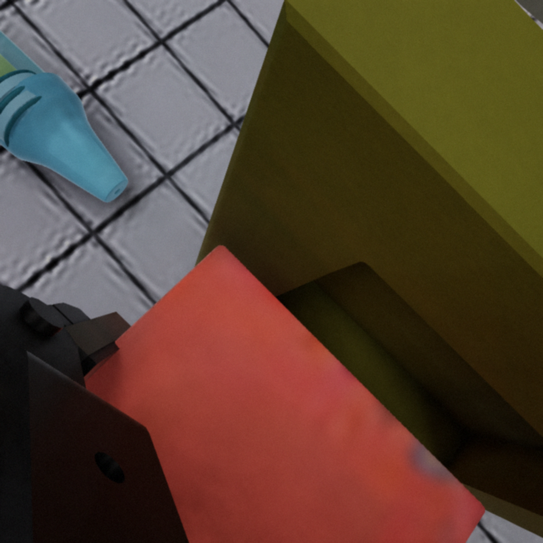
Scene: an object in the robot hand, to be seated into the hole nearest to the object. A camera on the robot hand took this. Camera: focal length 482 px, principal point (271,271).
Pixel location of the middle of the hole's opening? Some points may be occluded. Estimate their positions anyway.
(412,400)

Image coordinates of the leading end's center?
(303,373)

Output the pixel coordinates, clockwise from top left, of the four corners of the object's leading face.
(220,234), (498,518), (348,449), (189,289)

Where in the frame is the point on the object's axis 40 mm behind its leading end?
(185,507)

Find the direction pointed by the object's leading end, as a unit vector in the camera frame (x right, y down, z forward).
[0.67, -0.68, 0.29]

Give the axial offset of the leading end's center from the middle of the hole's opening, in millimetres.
10.5 mm

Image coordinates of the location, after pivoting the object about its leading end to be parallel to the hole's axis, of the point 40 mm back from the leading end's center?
(188,508)

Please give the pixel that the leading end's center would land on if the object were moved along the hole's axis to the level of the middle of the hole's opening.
(330,342)

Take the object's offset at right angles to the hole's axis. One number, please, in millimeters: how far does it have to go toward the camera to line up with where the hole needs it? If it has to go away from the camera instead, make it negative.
+7.5 mm

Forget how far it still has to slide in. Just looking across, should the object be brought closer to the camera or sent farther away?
closer

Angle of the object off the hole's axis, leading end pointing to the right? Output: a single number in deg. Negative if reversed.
1

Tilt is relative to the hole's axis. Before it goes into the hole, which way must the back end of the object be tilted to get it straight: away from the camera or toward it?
The back end must be tilted 2° away from the camera.

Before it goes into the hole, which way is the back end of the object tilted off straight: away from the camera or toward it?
The back end is tilted 2° toward the camera.

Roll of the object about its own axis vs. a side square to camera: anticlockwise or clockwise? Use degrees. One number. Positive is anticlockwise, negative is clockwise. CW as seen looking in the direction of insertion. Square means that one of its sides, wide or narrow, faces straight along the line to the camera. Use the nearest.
-14

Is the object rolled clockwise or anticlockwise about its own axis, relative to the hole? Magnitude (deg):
Clockwise, 1°

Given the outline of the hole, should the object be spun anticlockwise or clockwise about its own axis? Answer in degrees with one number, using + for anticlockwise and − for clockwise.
1
